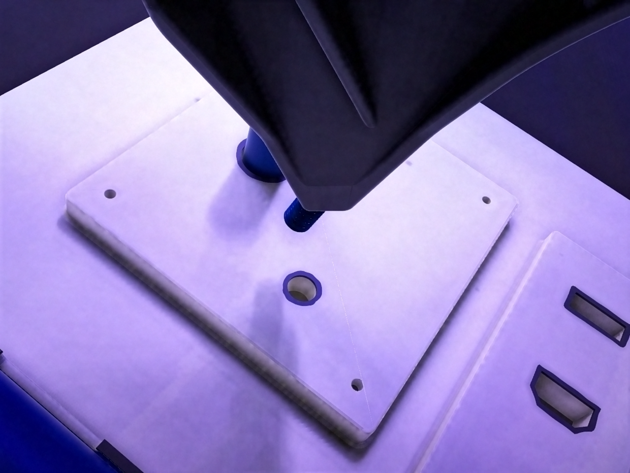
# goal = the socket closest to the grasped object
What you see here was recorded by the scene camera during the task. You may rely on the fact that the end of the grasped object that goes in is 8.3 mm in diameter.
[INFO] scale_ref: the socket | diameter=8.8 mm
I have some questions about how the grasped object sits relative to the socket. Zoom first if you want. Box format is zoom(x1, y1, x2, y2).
zoom(190, 190, 340, 340)
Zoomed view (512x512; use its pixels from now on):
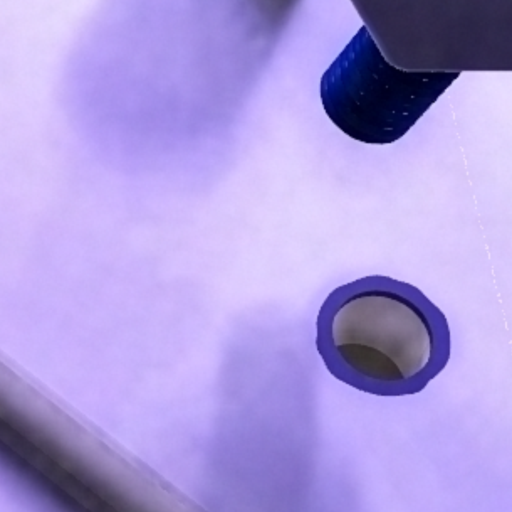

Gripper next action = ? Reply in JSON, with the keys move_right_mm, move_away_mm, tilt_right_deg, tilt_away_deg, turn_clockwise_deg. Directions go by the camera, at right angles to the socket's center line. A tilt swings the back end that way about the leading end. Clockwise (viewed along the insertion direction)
{"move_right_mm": 8.9, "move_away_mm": -7.5, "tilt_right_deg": -13, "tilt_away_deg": 0, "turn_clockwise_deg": 0}
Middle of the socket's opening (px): [382, 334]
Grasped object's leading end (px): [365, 102]
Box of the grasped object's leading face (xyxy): [319, 58, 410, 146]
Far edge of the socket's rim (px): [399, 294]
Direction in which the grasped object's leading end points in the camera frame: [-0.45, 0.47, 0.76]
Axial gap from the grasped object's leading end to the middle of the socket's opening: 18.9 mm
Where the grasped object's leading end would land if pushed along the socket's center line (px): [316, 228]
